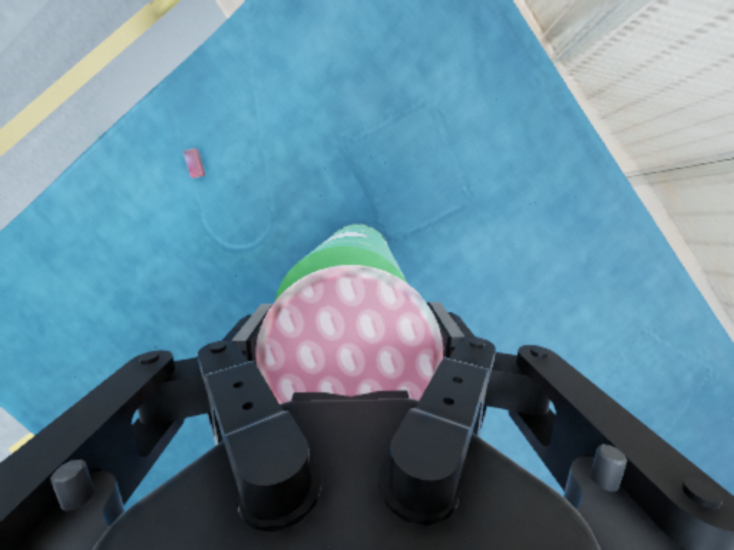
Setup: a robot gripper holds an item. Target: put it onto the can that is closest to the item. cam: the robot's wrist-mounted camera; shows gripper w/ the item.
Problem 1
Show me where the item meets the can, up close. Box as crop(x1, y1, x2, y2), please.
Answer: crop(180, 150, 530, 500)
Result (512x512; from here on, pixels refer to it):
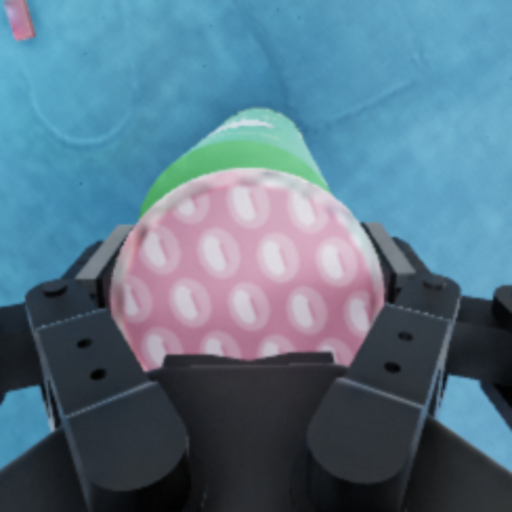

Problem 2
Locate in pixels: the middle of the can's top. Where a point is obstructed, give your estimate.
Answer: (240, 244)

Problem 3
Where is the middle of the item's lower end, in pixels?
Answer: (249, 300)

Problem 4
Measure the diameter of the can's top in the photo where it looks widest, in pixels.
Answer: 208

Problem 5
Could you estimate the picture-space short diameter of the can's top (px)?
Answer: 198

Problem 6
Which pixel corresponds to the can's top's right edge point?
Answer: (343, 256)

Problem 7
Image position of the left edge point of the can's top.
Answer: (135, 230)

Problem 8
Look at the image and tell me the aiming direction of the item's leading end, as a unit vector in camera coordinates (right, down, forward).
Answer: [-0.04, -0.16, 0.99]

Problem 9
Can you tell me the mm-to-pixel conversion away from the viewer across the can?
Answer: 2.9

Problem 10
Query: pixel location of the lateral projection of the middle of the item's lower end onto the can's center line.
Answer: (233, 280)

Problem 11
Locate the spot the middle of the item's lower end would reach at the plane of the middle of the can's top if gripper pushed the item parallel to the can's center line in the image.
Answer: (252, 259)

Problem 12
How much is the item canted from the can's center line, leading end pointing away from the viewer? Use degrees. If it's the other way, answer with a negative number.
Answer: 1

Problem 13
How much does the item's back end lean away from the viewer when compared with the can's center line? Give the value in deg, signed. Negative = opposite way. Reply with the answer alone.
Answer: -1

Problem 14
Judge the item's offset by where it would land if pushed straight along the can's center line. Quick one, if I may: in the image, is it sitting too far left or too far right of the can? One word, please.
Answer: right

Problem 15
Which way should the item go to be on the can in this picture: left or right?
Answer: left

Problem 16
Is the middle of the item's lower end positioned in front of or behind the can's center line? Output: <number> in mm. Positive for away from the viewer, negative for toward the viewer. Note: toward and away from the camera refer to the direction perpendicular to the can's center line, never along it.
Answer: 5

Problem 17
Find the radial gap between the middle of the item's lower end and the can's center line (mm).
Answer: 7
